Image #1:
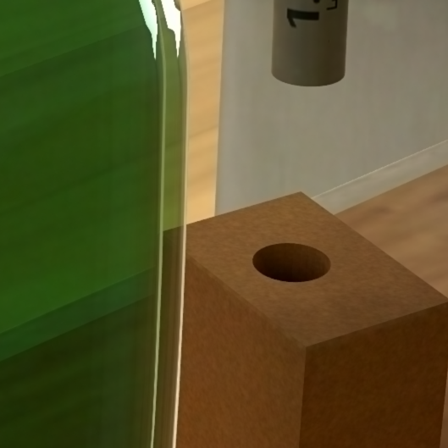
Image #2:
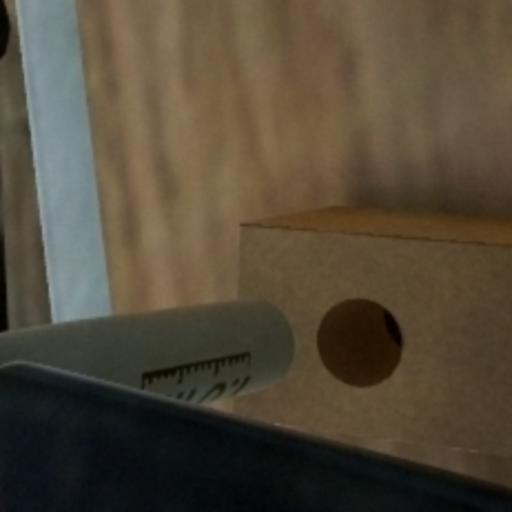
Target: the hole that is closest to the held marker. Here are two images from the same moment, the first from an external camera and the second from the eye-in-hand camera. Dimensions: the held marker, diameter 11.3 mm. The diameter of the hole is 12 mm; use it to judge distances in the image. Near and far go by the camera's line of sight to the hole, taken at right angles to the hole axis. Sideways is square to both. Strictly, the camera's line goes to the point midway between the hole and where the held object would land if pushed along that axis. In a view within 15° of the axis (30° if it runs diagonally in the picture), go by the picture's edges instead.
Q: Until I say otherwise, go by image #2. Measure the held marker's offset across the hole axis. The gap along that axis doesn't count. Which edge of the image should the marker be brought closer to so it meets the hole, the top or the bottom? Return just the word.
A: bottom

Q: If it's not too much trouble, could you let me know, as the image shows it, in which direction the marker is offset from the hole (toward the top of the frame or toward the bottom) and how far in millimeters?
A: Toward the top of the frame, 4.7 mm

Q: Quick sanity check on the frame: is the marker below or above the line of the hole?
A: Above

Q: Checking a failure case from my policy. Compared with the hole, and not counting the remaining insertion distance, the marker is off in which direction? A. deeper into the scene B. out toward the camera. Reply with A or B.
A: A

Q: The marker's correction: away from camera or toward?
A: Toward the camera.

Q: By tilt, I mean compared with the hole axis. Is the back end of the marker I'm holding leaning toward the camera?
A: No.

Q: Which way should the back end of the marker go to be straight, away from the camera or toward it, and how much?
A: Toward the camera, 4 degrees.

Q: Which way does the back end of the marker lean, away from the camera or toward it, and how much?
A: Away from the camera, 4 degrees.

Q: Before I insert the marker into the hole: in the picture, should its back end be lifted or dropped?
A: Dropped

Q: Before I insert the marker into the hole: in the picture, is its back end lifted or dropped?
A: Lifted

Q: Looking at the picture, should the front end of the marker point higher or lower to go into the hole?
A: higher
